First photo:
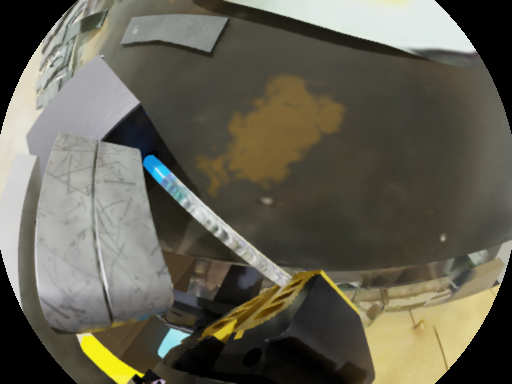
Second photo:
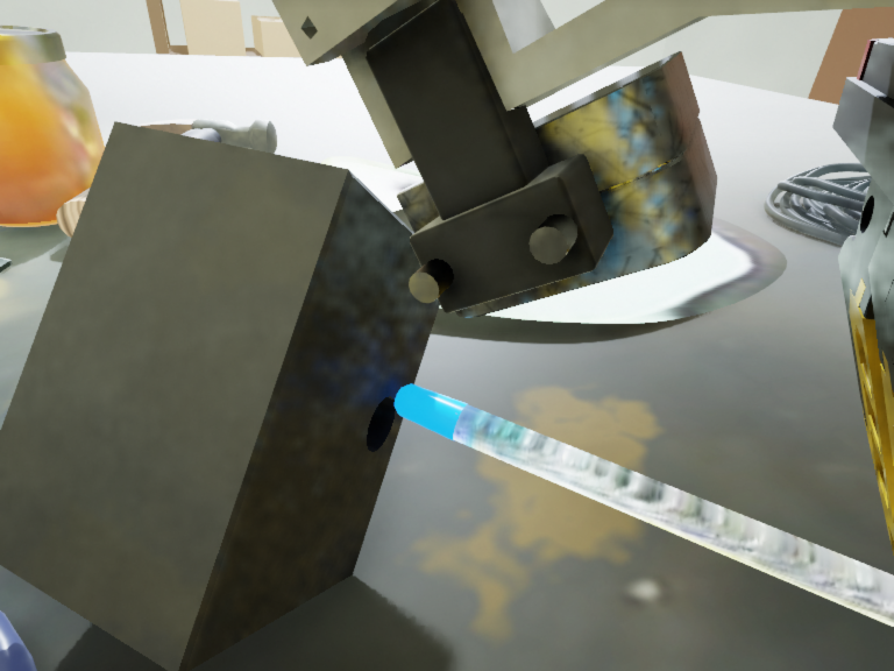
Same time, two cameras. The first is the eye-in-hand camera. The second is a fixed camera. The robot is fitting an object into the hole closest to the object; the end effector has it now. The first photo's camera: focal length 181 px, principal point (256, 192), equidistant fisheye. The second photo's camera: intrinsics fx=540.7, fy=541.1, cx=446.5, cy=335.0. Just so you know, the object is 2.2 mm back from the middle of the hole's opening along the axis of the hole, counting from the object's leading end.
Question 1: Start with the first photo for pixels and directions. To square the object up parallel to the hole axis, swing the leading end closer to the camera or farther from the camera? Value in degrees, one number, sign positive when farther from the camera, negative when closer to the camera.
3

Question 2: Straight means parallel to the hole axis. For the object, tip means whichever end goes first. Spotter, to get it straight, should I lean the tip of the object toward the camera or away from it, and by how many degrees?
Away from the camera, 3°

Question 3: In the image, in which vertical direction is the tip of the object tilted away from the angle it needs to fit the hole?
Down

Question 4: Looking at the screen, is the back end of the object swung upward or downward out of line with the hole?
upward

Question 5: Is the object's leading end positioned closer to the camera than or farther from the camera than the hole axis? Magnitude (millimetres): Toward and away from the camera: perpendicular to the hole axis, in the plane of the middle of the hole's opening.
closer, 7.0 mm

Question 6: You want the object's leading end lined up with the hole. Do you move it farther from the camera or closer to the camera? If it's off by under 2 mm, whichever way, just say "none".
farther
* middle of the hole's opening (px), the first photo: (149, 159)
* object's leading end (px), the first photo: (147, 158)
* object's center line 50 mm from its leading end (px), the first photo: (218, 227)
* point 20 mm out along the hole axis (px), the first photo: (172, 185)
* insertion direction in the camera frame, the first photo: [-0.71, -0.70, -0.09]
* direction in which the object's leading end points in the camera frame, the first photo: [-0.72, -0.68, -0.15]
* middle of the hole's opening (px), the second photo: (381, 424)
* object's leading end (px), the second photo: (399, 397)
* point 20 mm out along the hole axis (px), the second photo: (463, 455)
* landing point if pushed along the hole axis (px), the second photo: (390, 394)
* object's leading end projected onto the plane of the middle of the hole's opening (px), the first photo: (144, 155)

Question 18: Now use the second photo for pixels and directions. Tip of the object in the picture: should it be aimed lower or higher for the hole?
lower

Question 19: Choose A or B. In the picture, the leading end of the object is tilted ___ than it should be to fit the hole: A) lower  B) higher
B

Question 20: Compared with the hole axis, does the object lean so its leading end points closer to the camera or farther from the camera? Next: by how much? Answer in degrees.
closer, 3°
